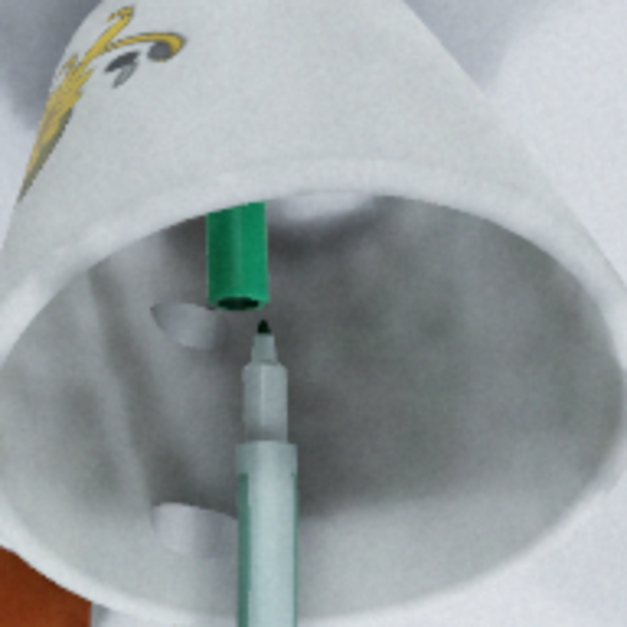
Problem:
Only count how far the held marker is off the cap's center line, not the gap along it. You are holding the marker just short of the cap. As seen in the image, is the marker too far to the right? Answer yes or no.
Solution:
Yes
